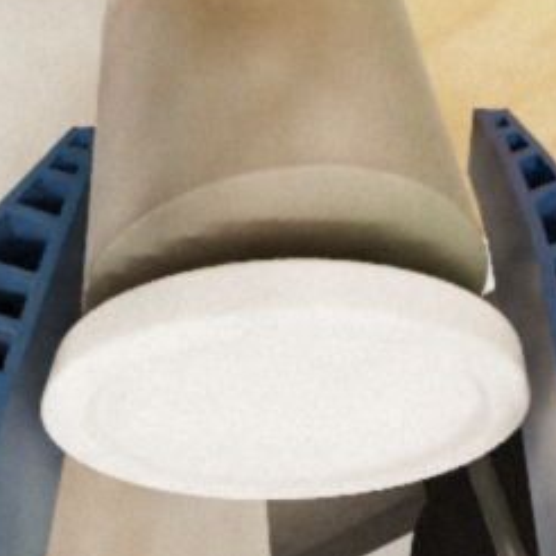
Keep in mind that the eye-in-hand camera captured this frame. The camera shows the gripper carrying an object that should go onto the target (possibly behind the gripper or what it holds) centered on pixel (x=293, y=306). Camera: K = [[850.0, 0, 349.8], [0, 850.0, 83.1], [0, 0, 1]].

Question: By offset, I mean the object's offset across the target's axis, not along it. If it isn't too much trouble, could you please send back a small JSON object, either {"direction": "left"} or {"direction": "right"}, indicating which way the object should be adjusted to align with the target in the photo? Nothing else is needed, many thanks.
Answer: {"direction": "right"}
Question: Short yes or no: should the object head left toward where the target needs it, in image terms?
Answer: No
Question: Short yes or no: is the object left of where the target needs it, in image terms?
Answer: Yes
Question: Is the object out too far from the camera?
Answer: Yes
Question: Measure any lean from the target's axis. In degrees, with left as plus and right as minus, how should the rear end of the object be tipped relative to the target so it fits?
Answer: -7°
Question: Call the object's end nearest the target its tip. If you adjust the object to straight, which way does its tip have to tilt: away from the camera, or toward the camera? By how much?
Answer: Away from the camera, 6 degrees
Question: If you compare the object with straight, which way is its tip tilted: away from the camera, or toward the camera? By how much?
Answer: Toward the camera, 6 degrees
